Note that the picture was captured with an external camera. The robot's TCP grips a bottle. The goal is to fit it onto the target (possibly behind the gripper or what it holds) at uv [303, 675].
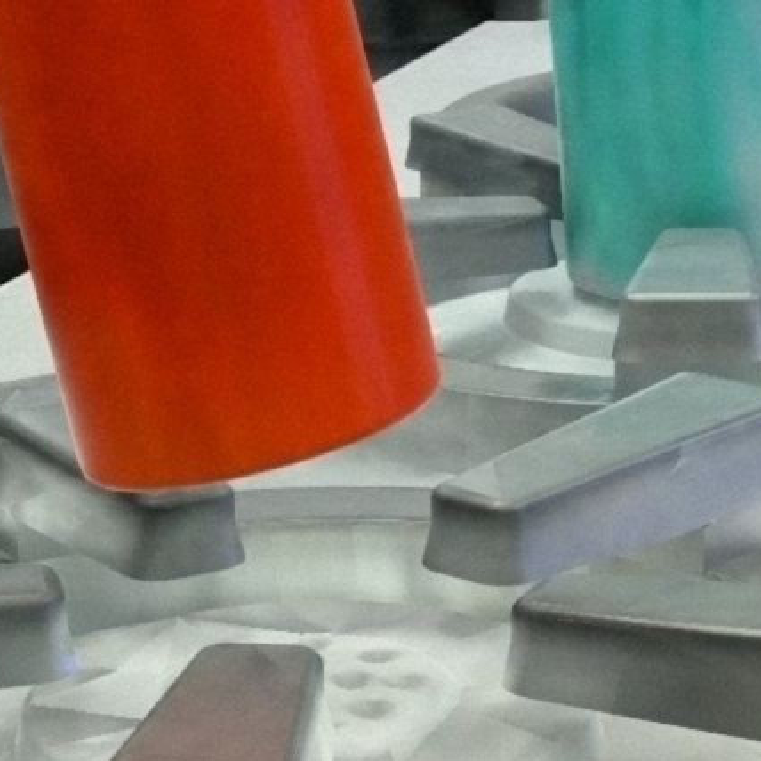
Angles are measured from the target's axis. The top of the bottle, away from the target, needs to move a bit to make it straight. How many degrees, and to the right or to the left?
13° to the right
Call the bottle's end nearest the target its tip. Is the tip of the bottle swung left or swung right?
It's swung right.
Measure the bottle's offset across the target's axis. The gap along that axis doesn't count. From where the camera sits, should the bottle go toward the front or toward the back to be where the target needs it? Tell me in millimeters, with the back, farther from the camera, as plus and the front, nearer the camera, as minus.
-3.7 mm
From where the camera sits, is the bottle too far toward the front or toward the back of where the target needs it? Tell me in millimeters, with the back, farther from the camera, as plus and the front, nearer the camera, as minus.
+3.7 mm
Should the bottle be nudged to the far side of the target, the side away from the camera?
No
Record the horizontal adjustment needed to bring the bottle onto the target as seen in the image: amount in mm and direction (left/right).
3.2 mm right
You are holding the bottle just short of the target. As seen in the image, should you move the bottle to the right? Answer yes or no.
Yes
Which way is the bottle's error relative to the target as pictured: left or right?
Left
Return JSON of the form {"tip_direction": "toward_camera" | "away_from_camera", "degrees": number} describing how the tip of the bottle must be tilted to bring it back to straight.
{"tip_direction": "away_from_camera", "degrees": 3}
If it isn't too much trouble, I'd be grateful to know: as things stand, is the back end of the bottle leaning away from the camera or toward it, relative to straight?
Away
